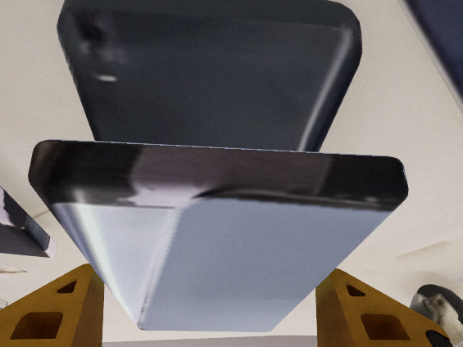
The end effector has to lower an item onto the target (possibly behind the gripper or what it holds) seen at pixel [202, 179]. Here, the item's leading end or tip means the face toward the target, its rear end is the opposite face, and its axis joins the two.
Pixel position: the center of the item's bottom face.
(205, 266)
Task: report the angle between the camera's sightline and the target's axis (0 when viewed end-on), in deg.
59
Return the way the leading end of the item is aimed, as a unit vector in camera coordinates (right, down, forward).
[-0.01, -0.92, 0.40]
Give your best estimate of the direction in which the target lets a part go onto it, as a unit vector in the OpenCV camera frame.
[0.10, -0.91, 0.40]
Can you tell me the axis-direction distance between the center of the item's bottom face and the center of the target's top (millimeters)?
32.2
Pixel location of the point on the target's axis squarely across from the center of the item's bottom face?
(191, 264)
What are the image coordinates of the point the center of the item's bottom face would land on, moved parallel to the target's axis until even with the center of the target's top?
(216, 181)
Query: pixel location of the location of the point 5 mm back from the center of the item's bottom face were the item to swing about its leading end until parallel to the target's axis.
(204, 280)
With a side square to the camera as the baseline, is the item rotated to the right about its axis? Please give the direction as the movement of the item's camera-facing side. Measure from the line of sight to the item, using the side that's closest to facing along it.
Yes
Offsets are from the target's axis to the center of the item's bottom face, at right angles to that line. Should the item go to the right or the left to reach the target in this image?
The left
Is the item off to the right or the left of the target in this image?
The right
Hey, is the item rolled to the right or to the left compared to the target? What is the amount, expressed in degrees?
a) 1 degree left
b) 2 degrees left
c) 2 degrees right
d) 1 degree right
c
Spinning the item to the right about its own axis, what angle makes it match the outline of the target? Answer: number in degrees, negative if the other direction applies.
-2
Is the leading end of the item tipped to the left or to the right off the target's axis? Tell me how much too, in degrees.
6 degrees left
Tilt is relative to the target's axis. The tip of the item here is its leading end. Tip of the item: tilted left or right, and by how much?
Left by 6°
